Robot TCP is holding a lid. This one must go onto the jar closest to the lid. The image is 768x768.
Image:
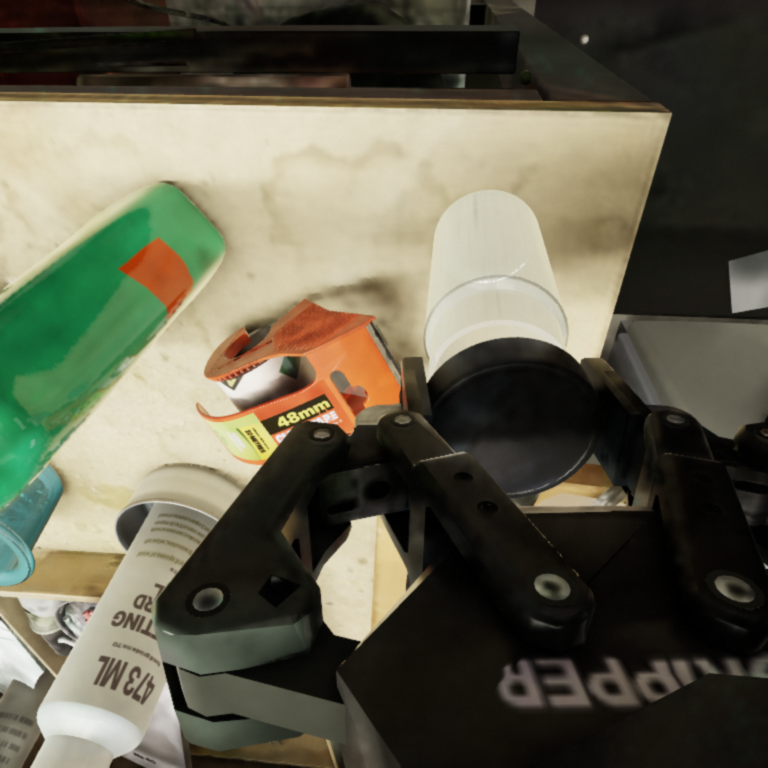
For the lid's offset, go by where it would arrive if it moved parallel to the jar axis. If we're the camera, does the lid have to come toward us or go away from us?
toward us

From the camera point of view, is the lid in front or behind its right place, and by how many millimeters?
Behind, 9.3 mm

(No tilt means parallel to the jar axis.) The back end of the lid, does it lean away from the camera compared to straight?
No

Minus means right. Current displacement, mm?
-0.9 mm

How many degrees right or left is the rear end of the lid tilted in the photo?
6.2° right.

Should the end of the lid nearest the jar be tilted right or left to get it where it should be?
right

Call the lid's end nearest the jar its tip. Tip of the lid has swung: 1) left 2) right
1
